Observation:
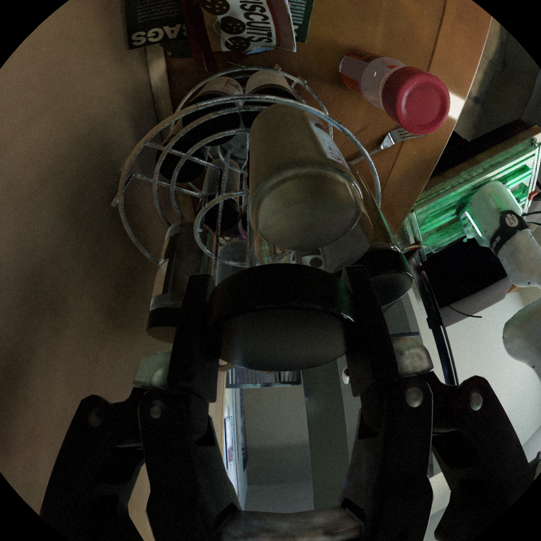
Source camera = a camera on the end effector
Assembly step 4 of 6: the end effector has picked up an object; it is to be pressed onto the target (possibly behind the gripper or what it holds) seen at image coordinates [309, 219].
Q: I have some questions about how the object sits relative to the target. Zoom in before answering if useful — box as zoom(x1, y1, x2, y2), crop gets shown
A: zoom(170, 150, 450, 430)
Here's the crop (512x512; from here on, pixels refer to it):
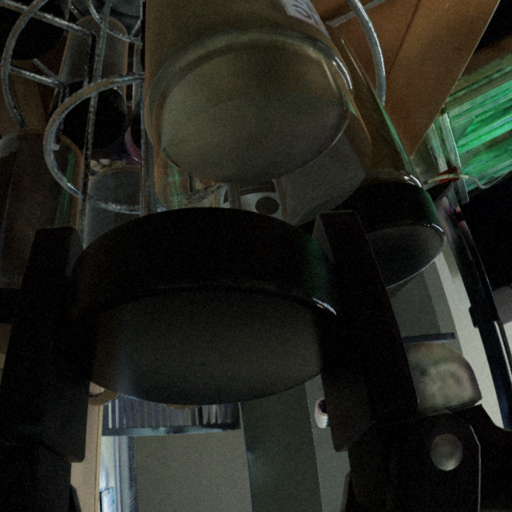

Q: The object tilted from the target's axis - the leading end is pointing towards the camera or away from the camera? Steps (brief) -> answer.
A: If it were straight, the object would be seen about 68° from end-on
It's seen about 58° from end-on
Its back end leans 68 - 58 = 10° towards the camera, so its leading end points away from the camera
Answer: away

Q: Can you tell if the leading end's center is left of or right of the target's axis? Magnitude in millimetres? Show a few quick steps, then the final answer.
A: Leading end at (202, 297), target at (254, 126)
Gap along the axis ≈ 31.3 mm
Pushed straight on, it lands at (189, 158)
Its miss has a component of 69.2 px left
Scale that way ≈ 4.9 px/mm
Offset = 69.2 / 4.9 = 14.1 mm
Answer: left, 14.1 mm

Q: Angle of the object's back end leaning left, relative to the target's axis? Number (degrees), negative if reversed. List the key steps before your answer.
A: Leading end at (202, 297)
10 mm back along its center line: (203, 350)
If it were straight, that would be at (207, 353)
The difference has a component of 2.0 px left
At about 6.2 px/mm, that's 2.0 / 6.2 = 0.3 mm
Its back end leans asin(0.3 / 10) = 2° that way, so its leading end points right
Answer: 2

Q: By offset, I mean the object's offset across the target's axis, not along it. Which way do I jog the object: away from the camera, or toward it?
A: toward

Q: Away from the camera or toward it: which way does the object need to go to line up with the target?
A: toward

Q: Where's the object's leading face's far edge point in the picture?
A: (217, 351)

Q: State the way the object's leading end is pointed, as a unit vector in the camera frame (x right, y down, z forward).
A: [0.00, -0.74, 0.67]

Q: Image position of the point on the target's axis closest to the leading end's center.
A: (285, 269)

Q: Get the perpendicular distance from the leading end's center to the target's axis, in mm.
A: 15.5 mm

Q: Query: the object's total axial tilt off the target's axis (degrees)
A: 10 degrees
